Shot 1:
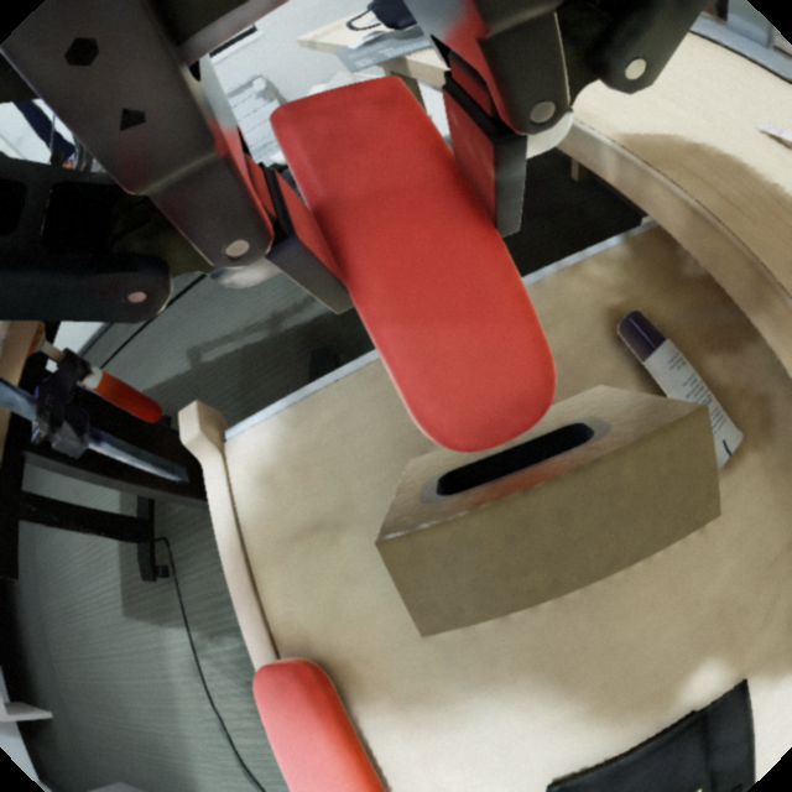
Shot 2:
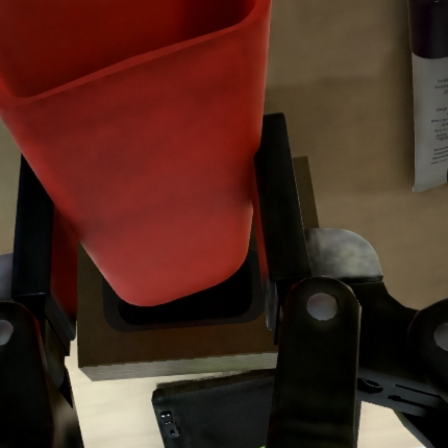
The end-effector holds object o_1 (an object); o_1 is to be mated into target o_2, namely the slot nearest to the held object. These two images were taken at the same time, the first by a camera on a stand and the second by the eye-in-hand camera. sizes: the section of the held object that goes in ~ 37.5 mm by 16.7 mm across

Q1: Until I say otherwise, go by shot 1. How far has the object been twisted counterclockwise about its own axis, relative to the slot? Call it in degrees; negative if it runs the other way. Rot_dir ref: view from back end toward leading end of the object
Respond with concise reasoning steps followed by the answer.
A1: Across its leading end, its midline runs from (465, 457) to (541, 418)
Matched to the slot, that would run from (464, 455) to (545, 419)
So it's rolled about 15° counterclockwise
=> 15
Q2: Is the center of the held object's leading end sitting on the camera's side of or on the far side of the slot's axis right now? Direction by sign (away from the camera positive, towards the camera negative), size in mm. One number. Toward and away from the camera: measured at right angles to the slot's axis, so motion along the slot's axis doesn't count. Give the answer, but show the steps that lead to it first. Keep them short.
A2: Shot 1: leading end at (505, 437), slot at (515, 457)
Shot 2: leading end at (181, 273), slot at (184, 289)
Let g be the gap along the axis, d the offset away from shot 1's camera, and s the offset to the right in shot 1
s ≈ -0.8 mm
In shot 1 it looks 5.3 mm out along the axis: 0.95 g + 0.31 d = 5.3
In shot 2 it looks 4.7 mm out along the axis: 0.27 g + 0.96 d - 0.1 s = 4.7
Solving: g = 4.4 mm, d = 3.6 mm
=> 3.6
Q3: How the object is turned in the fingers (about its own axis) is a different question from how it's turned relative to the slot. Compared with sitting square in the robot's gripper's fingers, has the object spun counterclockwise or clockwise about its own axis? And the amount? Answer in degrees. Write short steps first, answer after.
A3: Across its leading end, its midline runs from (465, 457) to (541, 418)
Square in the fingers, that would run from (464, 455) to (545, 419)
So it's rolled about 16° counterclockwise
=> Counterclockwise, 16°
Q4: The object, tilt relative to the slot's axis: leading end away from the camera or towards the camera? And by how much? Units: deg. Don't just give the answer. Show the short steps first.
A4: If it were straight, the object would be seen about 76° from end-on
It's seen about 79° from end-on
Its back end leans 79 - 76 = 3° away from the camera, so its leading end points towards the camera
=> Towards, 3°
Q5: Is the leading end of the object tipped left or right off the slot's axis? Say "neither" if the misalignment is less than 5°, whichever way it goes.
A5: neither
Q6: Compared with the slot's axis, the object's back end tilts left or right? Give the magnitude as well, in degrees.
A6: Left, 3°
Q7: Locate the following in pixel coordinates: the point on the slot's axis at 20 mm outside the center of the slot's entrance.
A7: (485, 375)
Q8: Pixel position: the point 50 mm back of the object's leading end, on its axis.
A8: (418, 249)
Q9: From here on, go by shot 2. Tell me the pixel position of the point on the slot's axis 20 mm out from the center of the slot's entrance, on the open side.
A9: (182, 268)
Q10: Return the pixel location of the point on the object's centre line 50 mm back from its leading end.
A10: (161, 193)
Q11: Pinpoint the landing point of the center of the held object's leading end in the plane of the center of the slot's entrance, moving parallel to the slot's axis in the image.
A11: (182, 277)
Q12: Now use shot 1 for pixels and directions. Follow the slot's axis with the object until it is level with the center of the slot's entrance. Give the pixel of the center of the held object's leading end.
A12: (511, 454)
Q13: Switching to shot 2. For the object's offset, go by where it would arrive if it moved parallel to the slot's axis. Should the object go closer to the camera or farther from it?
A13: Closer
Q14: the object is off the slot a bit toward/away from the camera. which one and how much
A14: away, 3.6 mm
